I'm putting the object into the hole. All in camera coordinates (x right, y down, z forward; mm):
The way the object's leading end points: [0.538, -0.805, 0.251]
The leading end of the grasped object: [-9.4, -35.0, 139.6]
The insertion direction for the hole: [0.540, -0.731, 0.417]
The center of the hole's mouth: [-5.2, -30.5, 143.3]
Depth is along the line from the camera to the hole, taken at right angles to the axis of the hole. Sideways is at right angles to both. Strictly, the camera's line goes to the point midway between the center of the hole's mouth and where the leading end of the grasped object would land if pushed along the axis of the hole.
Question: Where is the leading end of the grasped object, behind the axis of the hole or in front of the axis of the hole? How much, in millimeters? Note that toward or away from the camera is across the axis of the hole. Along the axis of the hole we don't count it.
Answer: In front, 2.5 mm
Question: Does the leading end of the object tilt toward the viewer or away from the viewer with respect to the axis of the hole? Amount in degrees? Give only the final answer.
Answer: Toward, 9°
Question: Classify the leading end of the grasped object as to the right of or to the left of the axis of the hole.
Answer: Left
